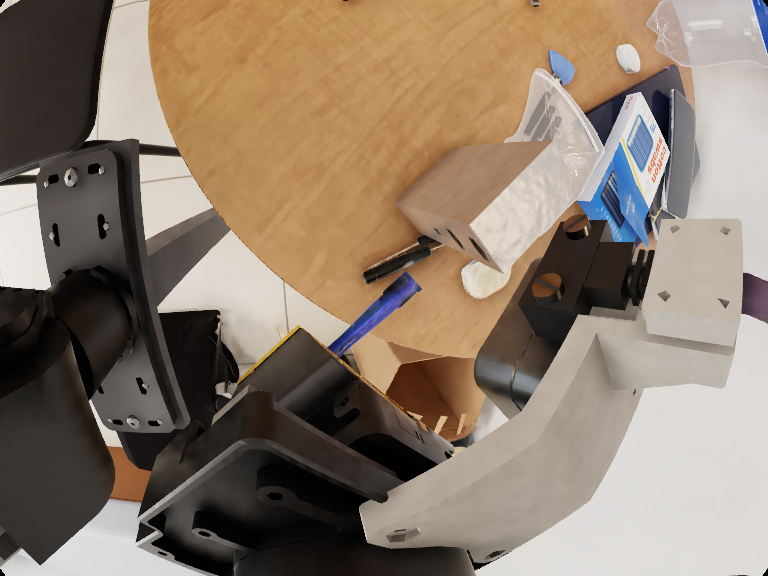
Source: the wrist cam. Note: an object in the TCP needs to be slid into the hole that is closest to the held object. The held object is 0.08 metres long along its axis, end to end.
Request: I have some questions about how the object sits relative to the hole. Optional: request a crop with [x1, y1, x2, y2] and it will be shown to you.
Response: [310, 210, 480, 380]
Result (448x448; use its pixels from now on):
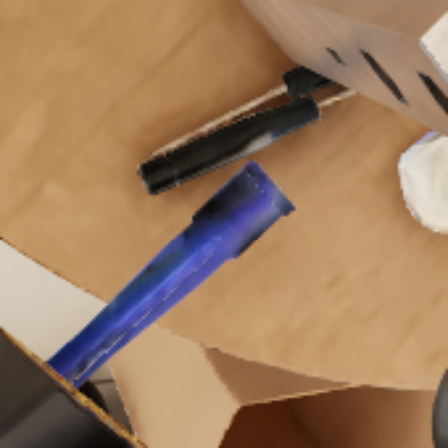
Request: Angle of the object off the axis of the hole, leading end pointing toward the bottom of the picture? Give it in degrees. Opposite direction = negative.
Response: 2
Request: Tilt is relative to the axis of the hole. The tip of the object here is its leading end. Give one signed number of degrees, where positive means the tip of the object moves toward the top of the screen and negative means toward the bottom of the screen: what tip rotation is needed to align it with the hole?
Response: 2
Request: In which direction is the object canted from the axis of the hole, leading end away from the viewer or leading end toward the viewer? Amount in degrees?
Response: 1° away
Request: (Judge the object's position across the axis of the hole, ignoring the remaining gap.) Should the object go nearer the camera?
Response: No
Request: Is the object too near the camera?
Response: Yes
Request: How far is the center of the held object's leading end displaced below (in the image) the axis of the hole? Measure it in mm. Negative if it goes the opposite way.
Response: 0
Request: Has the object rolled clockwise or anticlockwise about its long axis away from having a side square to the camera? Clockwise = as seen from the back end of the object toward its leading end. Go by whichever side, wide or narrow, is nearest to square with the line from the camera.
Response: clockwise
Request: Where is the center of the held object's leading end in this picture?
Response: (274, 183)
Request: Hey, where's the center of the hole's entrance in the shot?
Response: (384, 77)
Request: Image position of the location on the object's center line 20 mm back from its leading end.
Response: (186, 264)
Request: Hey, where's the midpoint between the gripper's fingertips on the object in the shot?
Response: (37, 391)
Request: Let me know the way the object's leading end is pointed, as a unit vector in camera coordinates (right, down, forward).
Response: [0.74, -0.68, -0.03]
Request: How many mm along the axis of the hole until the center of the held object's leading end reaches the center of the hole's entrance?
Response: 27 mm
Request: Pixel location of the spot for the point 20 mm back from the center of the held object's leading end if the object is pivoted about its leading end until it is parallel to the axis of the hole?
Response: (188, 267)
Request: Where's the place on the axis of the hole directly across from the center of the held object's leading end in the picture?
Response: (275, 186)
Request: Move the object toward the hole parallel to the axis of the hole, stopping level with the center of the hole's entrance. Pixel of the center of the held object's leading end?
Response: (389, 69)
